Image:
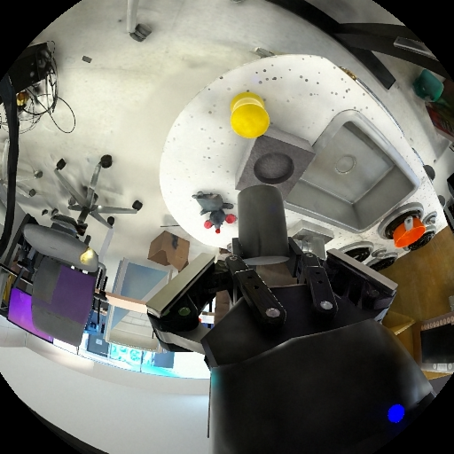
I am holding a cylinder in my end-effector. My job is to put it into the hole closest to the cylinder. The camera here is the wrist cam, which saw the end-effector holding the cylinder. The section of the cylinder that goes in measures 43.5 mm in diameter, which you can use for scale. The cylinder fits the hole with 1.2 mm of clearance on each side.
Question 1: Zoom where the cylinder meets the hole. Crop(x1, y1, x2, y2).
crop(180, 120, 380, 320)
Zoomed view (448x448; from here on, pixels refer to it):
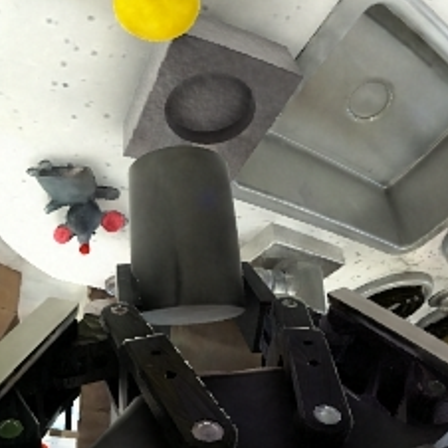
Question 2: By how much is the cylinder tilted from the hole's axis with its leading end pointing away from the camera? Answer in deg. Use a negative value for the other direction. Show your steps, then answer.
Leading end at [177, 172]
50 mm back along its center line: [187, 286]
If it were straight, that would be at [186, 274]
The difference has a component of 16.2 px away from the camera
At about 1.3 px/mm, that's 16.2 / 1.3 = 12.5 mm
Its back end leans asin(12.5 / 50) = 14° that way, so its leading end points toward the camera
Answer: -14
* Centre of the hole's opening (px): [210, 110]
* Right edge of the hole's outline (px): [255, 104]
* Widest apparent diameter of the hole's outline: 91 px
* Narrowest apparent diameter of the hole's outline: 72 px
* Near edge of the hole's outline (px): [205, 72]
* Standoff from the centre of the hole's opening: 39.8 mm
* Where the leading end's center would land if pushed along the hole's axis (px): [171, 114]
